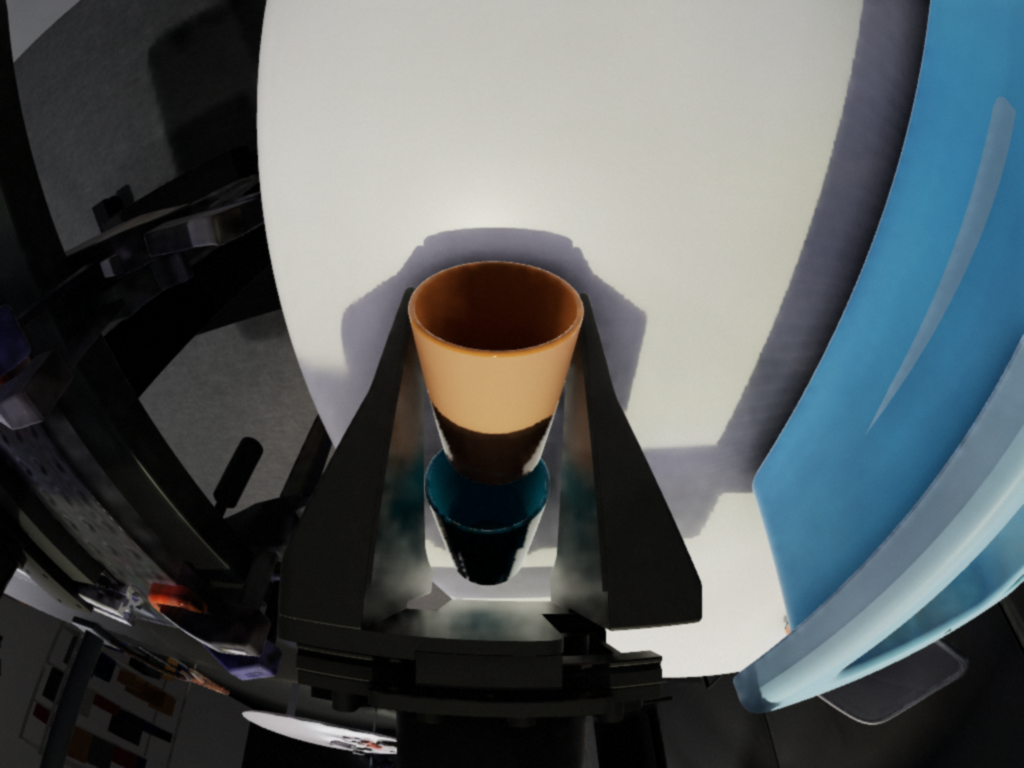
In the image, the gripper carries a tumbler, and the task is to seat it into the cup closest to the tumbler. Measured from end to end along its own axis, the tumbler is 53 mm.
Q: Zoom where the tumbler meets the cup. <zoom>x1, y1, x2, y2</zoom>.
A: <zoom>300, 200, 660, 560</zoom>
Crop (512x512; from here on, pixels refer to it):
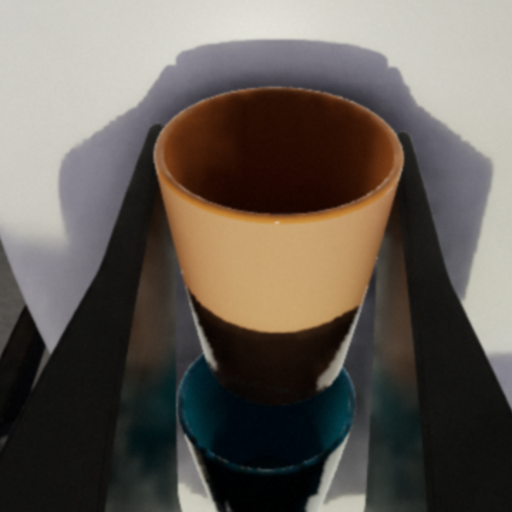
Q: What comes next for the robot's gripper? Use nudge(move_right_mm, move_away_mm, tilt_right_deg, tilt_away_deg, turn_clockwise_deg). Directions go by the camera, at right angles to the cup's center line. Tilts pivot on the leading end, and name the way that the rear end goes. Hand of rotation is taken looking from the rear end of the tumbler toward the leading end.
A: nudge(-1.9, -3.8, 0, 1, 0)
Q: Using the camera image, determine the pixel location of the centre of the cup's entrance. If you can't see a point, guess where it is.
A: [266, 397]
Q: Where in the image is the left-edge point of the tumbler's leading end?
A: [205, 350]
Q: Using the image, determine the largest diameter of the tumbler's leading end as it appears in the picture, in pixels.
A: 139 px
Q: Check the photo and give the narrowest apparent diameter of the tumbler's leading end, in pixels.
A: 106 px
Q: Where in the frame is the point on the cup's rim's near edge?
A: [266, 468]
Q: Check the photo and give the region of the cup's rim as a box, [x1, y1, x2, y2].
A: [183, 336, 349, 468]
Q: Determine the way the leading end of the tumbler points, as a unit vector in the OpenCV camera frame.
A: [-0.04, 0.74, 0.67]
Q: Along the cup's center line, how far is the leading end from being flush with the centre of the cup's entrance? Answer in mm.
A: 11.6 mm
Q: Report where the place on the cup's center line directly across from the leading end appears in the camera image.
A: [266, 364]
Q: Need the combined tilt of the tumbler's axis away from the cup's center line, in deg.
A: 1°
